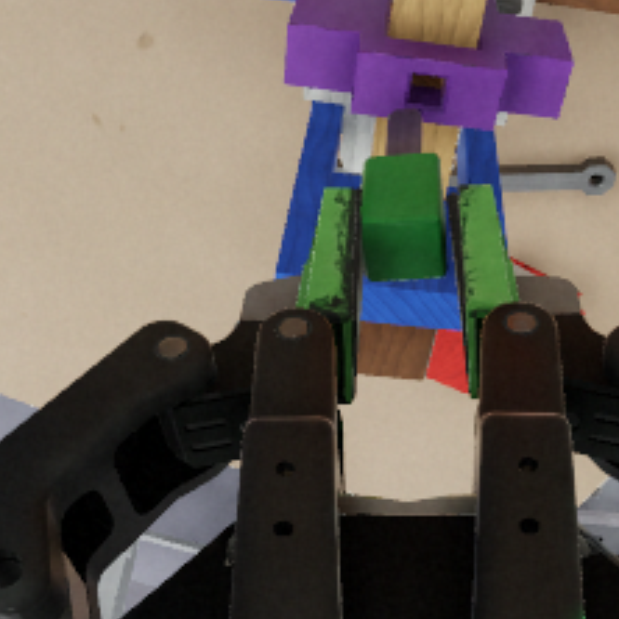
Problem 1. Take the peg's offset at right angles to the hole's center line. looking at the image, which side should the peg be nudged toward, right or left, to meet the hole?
right
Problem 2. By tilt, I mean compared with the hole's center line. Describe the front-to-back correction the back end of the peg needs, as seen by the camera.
Leaning away from the camera
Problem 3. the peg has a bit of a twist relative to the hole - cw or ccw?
ccw
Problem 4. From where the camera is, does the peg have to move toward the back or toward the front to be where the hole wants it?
front
